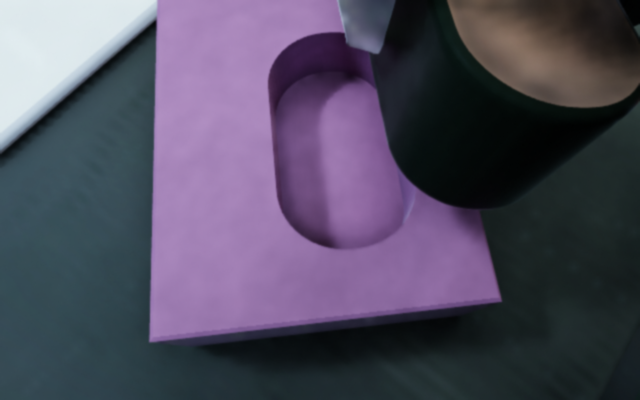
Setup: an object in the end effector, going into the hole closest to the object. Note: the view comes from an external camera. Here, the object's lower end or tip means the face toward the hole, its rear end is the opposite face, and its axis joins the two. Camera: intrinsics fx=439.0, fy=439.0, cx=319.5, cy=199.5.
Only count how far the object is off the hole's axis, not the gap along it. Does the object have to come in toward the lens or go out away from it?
in
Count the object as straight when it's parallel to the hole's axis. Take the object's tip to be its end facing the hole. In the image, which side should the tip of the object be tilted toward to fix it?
Right
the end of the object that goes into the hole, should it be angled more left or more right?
right
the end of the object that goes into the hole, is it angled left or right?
left
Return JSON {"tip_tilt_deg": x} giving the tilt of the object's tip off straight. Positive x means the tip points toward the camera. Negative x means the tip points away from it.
{"tip_tilt_deg": 9}
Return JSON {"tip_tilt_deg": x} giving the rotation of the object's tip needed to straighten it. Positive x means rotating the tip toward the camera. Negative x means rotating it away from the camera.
{"tip_tilt_deg": -9}
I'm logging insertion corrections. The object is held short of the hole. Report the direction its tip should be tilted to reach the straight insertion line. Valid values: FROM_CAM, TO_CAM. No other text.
FROM_CAM
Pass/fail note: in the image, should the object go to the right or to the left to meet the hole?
To the left
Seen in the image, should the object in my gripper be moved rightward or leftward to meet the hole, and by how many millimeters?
Leftward, 24.7 mm
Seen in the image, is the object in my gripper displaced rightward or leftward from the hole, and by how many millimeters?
Rightward, 24.7 mm
